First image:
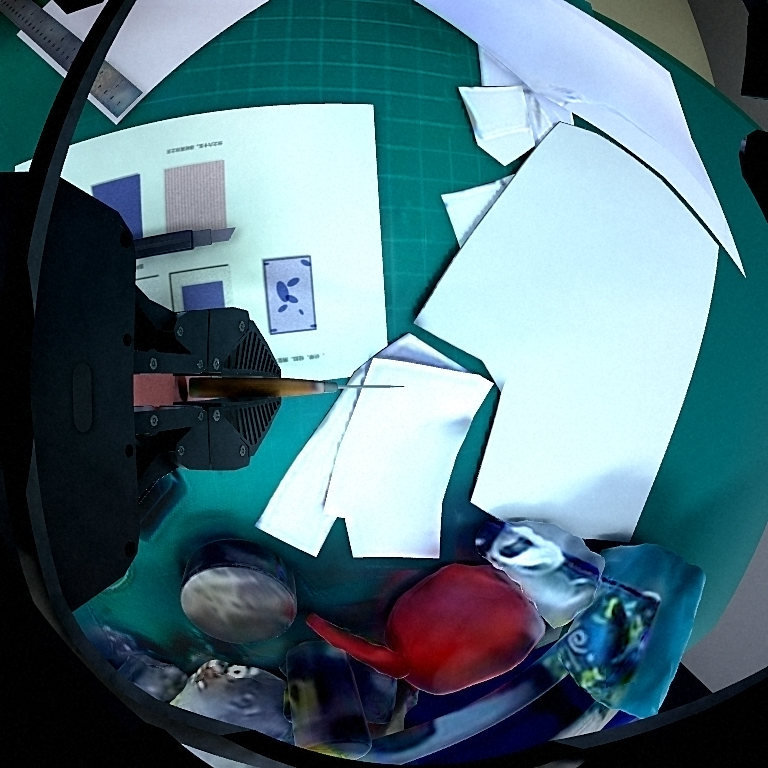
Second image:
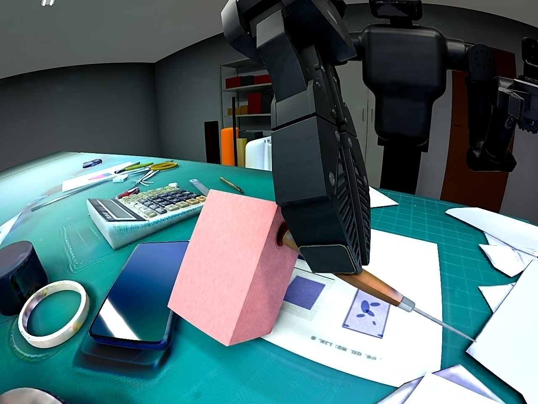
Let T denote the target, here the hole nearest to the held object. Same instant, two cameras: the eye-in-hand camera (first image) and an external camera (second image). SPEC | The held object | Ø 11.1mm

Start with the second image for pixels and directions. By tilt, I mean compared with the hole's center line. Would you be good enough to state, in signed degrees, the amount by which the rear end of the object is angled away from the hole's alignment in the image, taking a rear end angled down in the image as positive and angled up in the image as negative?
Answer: +14.7°
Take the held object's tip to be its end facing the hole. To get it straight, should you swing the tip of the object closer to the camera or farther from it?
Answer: closer
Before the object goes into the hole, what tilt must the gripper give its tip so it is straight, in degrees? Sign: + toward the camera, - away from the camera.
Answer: +3.1°
